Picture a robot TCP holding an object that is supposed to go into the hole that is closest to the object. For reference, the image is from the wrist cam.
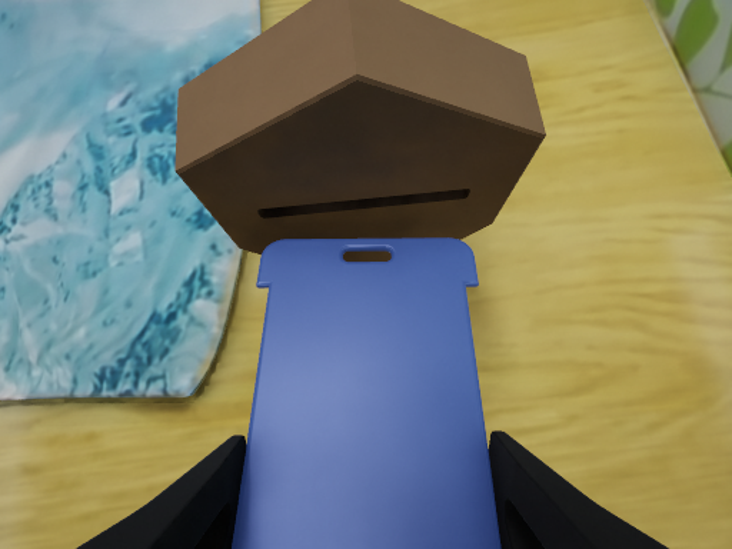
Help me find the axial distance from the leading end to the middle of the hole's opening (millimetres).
14.3 mm
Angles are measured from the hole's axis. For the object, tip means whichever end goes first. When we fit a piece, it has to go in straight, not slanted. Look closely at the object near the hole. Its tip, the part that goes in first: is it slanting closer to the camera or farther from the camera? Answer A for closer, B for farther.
B
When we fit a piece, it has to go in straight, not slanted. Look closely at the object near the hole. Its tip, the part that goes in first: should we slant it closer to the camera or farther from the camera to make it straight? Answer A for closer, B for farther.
A
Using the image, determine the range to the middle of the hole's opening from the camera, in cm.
15.2 cm
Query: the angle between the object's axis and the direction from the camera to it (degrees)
53°
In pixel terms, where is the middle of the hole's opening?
(364, 203)
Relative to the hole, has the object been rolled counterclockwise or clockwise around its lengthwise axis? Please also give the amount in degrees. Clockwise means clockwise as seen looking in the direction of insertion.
clockwise, 1°
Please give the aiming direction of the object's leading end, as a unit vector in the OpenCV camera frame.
[0.00, -0.84, 0.54]
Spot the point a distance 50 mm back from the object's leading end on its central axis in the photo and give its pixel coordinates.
(366, 391)
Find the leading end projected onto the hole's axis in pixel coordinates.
(368, 242)
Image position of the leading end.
(367, 239)
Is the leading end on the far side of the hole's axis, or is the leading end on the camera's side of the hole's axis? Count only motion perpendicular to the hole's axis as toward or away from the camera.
camera's side
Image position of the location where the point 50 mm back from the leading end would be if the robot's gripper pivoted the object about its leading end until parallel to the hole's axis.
(383, 398)
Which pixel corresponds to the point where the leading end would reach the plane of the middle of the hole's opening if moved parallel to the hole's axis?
(363, 200)
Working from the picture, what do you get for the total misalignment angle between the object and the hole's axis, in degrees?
16°
